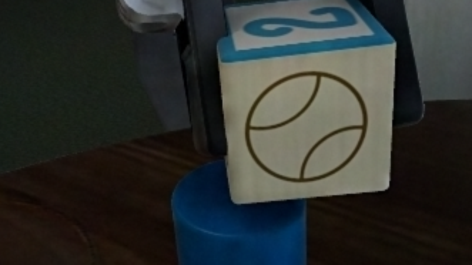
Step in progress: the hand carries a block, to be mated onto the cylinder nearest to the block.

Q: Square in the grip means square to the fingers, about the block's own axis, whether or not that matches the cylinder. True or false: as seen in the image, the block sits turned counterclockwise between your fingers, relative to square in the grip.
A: False
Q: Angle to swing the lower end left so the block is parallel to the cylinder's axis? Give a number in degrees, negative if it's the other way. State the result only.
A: 0
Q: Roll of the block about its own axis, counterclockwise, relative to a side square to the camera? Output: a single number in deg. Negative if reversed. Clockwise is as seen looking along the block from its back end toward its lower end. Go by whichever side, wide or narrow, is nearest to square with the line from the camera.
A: 11
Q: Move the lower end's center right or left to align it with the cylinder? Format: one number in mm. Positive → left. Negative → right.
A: 13
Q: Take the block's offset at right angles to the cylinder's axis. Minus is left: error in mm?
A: 13 mm
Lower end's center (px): (296, 158)
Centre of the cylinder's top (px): (237, 193)
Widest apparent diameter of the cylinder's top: 133 px
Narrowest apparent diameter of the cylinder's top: 81 px
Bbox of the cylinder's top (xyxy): [171, 156, 304, 237]
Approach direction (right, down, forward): [0.11, 0.89, 0.44]
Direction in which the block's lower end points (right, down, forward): [0.11, 0.90, 0.42]
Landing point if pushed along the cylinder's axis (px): (297, 189)
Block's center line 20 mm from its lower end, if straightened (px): (295, 73)
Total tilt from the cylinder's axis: 1°
